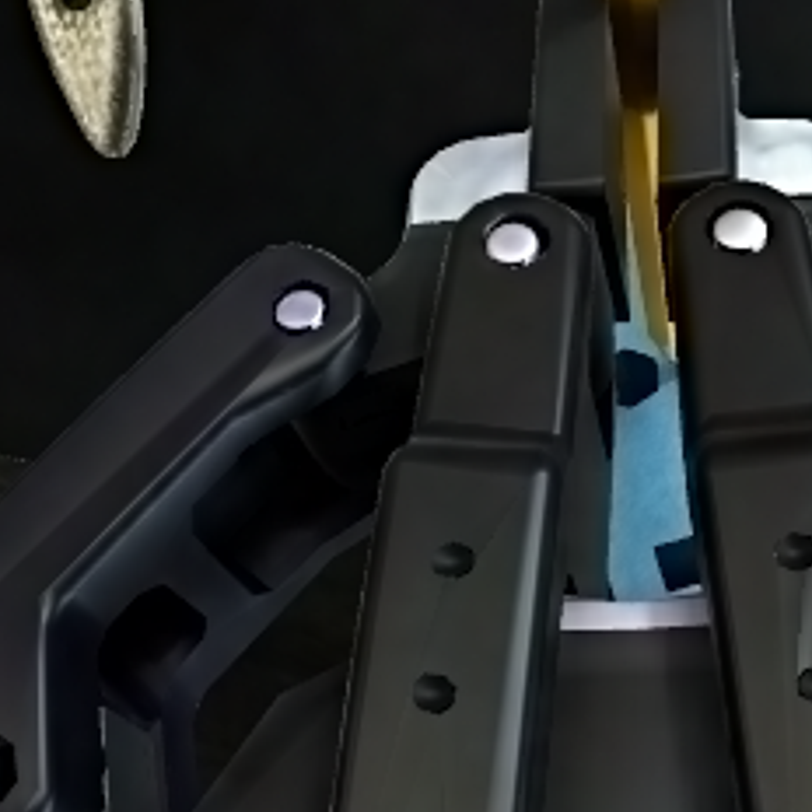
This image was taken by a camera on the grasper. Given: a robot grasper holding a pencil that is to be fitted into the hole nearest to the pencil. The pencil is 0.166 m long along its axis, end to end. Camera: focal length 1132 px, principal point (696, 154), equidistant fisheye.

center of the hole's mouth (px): (626, 377)
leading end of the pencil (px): (672, 361)
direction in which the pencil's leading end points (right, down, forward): [0.03, 0.58, 0.81]
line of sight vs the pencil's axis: 25 degrees
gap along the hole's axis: 0.4 mm
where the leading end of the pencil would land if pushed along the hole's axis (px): (673, 363)
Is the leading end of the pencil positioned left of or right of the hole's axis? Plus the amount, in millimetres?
right, 8.5 mm
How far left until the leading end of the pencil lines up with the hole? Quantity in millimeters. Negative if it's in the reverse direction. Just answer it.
8.5
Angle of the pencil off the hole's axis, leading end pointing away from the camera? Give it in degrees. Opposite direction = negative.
6
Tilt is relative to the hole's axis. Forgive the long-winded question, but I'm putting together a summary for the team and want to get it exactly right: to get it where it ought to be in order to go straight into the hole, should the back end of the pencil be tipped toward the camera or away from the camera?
Away
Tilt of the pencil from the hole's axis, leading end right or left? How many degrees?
0 degrees
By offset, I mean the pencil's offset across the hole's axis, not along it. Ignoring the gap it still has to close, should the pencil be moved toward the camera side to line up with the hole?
Yes
